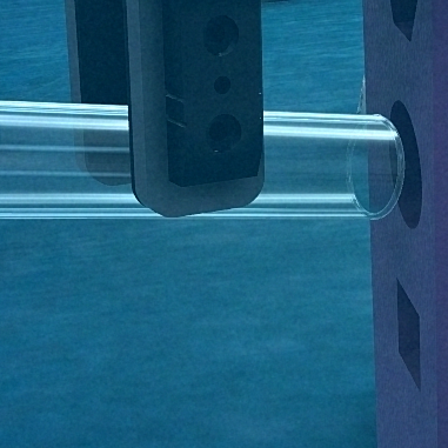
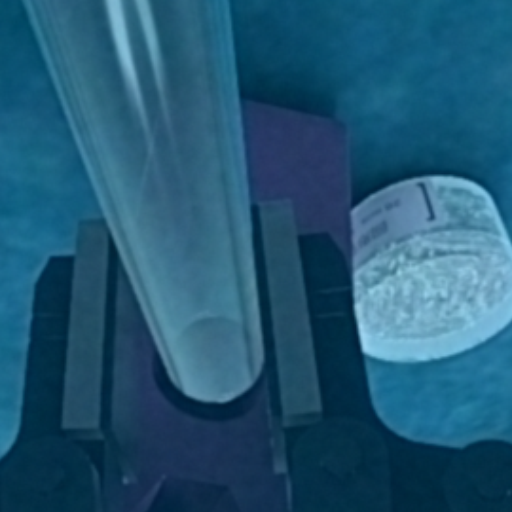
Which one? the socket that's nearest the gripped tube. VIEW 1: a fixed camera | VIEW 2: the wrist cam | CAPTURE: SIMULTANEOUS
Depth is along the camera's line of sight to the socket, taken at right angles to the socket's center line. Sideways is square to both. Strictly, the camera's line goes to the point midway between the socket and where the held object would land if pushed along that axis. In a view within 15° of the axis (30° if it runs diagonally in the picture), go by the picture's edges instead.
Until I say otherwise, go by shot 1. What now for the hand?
Swing the gripped tube's back end 7° down in the image and 21° away from the camera, pivoting on its leading end. Then guide it straight in.
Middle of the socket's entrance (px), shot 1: [404, 165]
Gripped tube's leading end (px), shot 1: [376, 167]
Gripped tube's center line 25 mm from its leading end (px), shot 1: [262, 165]
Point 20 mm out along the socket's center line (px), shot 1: [303, 177]
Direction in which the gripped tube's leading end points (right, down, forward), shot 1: [0.86, -0.02, 0.51]
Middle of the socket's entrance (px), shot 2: [210, 368]
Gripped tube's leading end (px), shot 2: [214, 356]
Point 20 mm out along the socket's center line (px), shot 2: [233, 316]
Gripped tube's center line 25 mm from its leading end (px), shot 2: [203, 311]
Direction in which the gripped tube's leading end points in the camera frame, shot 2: [0.12, 0.63, 0.76]
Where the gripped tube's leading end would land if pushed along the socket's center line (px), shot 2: [208, 370]
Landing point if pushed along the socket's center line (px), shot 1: [405, 163]
